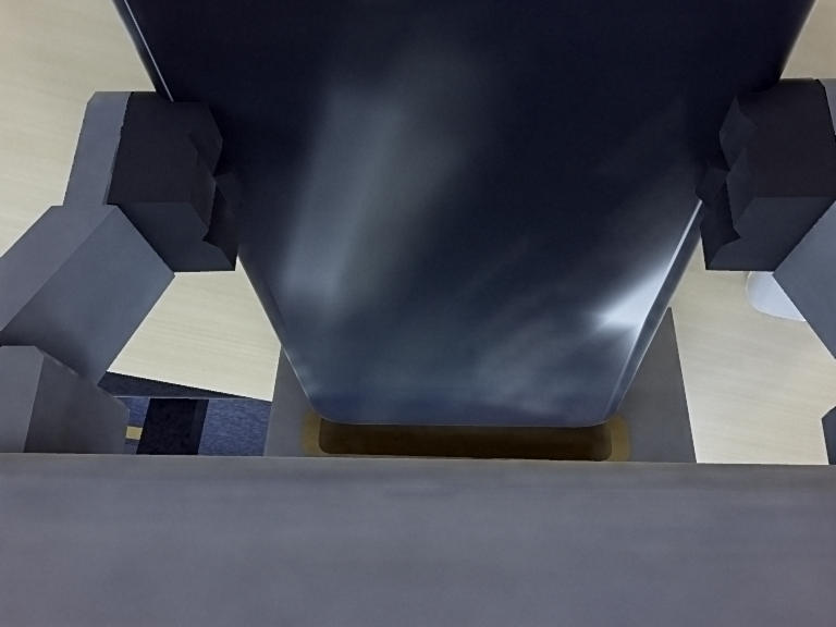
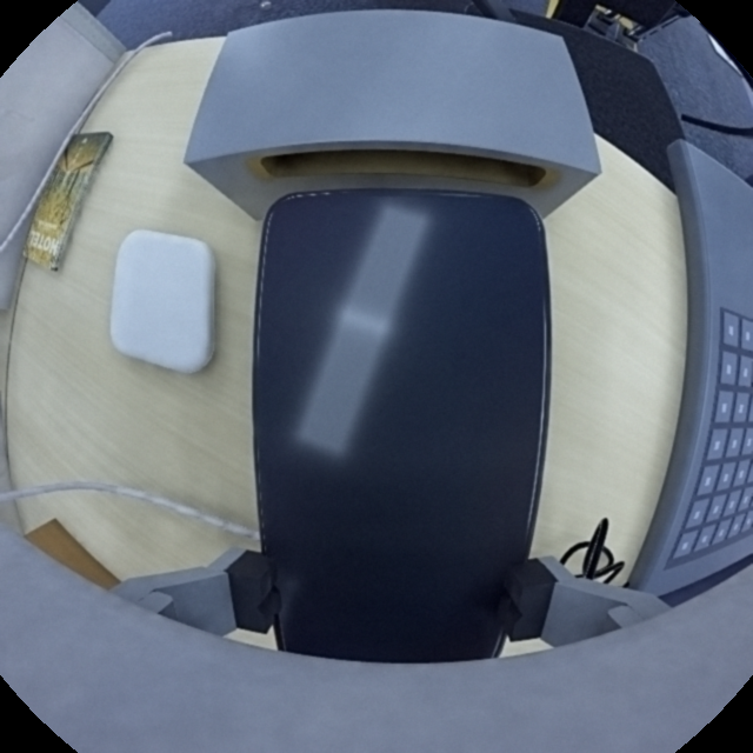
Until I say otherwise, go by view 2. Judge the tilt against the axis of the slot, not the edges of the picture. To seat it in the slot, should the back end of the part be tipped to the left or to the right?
left
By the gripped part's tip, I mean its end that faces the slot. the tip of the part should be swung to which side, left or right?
right
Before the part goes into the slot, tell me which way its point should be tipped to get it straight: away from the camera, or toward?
Toward
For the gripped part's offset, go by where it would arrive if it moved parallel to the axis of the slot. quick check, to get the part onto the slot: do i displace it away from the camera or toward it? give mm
toward the camera, 3.6 mm
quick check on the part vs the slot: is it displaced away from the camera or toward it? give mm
away from the camera, 3.6 mm
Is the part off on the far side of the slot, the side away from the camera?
Yes
